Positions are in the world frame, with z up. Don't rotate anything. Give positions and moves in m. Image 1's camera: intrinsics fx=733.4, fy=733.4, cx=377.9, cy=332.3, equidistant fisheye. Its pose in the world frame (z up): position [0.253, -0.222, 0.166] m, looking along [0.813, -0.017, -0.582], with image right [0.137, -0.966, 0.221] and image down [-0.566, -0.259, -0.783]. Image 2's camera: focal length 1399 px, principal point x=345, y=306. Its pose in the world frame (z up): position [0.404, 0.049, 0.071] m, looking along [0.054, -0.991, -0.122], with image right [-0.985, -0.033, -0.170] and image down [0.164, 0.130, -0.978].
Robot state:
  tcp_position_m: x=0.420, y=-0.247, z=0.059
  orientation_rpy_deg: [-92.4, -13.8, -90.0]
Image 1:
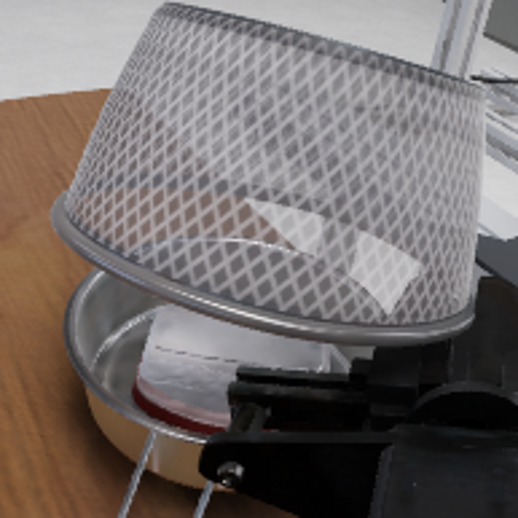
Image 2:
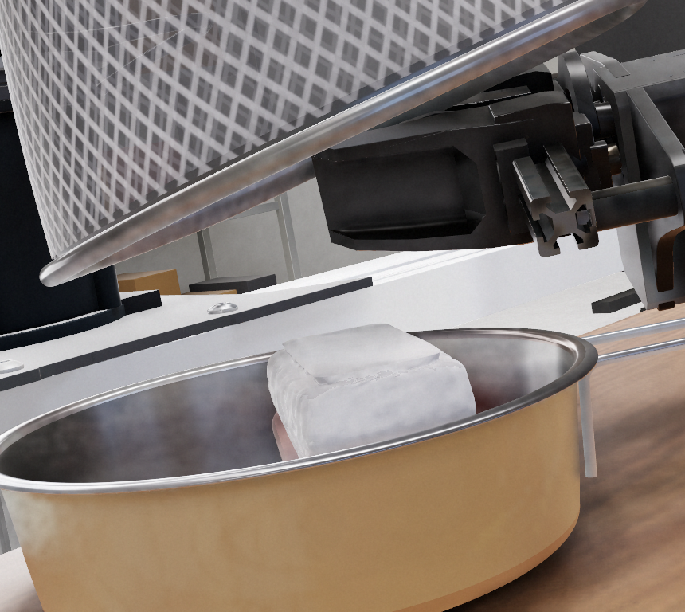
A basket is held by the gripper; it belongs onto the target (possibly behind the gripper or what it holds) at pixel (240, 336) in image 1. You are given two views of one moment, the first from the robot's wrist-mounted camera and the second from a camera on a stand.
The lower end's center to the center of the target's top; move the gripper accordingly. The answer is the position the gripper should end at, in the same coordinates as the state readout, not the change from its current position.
x=0.424, y=-0.242, z=0.027
